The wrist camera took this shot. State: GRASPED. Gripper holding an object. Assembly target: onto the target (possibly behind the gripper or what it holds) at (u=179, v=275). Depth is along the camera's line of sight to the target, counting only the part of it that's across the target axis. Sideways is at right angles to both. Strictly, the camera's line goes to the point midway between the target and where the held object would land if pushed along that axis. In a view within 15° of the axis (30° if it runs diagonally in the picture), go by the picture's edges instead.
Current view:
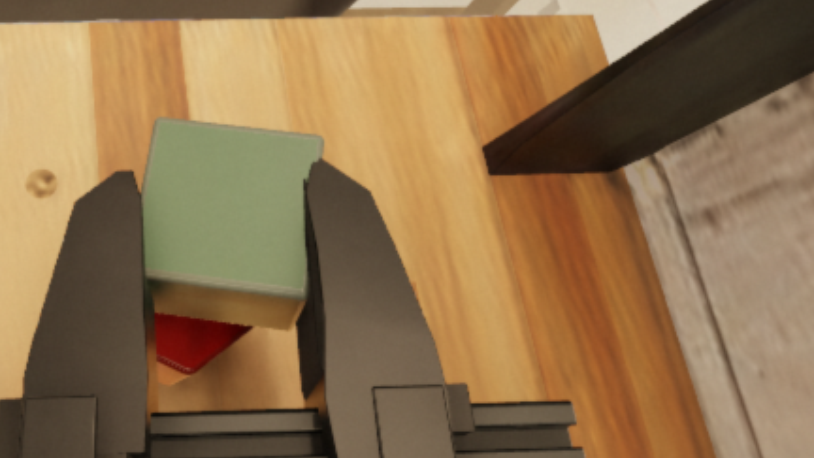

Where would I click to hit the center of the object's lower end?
[227, 250]
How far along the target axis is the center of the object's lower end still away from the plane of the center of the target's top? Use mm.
Can't tell exactly when looking along the axis: about 6 to 23 mm. A side view would settle it.
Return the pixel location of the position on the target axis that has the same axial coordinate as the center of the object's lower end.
[189, 254]
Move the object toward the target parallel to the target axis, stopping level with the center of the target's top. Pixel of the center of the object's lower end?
[213, 271]
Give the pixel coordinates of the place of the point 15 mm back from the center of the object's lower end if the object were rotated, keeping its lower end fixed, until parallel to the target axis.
[241, 229]
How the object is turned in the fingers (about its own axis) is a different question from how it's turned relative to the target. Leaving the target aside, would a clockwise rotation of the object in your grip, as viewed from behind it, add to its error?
Yes
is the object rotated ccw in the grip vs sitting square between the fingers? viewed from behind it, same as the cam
no
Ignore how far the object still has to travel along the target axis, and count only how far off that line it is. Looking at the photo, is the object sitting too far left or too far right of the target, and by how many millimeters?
Too far right, 6.2 mm
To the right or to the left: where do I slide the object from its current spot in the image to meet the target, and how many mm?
To the left, 6.2 mm
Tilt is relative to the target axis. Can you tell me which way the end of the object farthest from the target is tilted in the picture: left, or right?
Left
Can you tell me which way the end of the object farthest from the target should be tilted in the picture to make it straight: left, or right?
Right
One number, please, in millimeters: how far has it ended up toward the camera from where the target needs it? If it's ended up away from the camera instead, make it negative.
-4.6 mm
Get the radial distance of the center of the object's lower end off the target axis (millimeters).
7.7 mm
